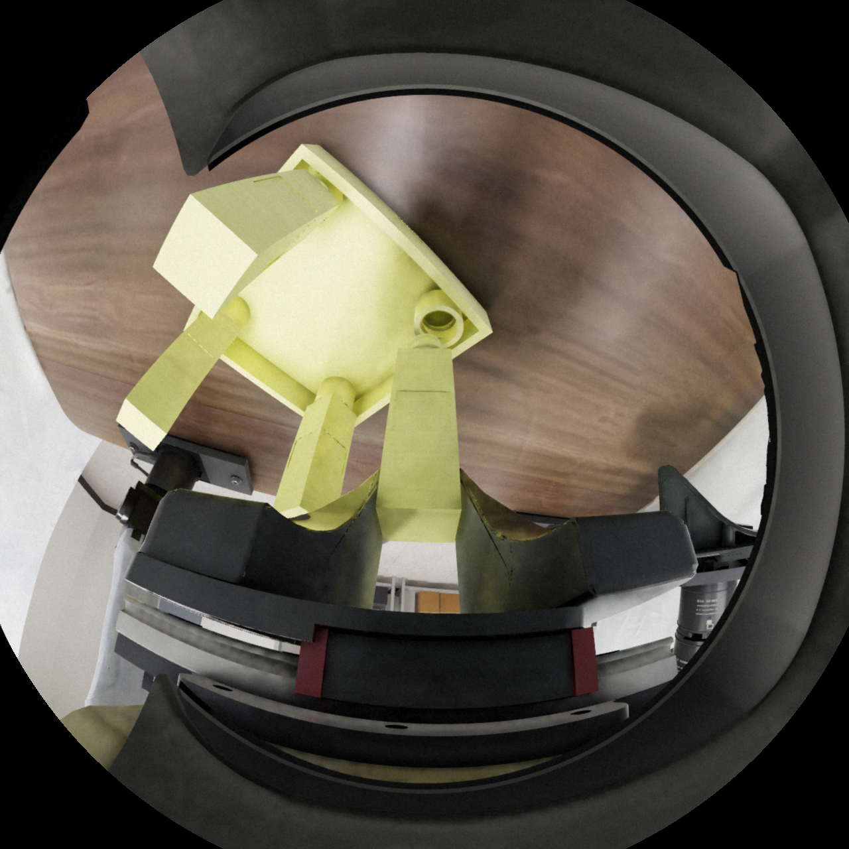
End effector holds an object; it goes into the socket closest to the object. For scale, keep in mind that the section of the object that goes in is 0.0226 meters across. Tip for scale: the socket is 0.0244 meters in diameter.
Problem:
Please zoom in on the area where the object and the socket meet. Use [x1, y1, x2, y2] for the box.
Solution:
[360, 270, 520, 430]
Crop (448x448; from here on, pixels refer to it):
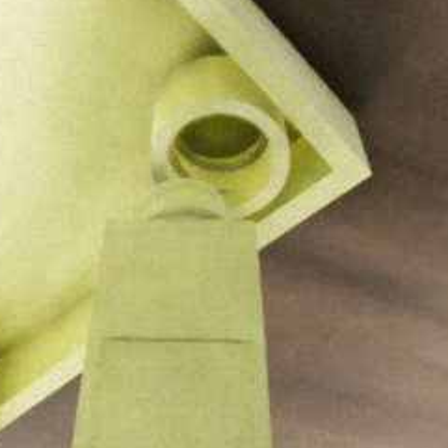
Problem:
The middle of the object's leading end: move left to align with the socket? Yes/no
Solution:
No
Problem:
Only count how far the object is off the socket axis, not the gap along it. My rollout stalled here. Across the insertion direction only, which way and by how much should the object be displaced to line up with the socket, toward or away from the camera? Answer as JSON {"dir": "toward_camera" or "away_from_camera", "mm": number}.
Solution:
{"dir": "toward_camera", "mm": 11.4}
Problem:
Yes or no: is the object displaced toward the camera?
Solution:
No
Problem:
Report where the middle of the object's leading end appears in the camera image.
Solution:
x=183, y=213
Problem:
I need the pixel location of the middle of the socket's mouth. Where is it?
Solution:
x=220, y=161
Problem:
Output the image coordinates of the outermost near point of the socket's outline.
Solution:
x=220, y=113
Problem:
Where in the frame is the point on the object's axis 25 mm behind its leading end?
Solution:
x=181, y=277
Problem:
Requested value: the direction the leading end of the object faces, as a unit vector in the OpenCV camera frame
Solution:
[0.02, -0.72, 0.69]
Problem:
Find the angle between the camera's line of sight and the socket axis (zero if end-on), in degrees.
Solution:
29
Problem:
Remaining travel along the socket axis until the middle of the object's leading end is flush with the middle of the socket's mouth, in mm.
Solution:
4.1 mm
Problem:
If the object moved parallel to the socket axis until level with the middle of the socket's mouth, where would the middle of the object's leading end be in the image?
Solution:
x=183, y=204
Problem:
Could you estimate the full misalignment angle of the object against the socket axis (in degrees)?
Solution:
0
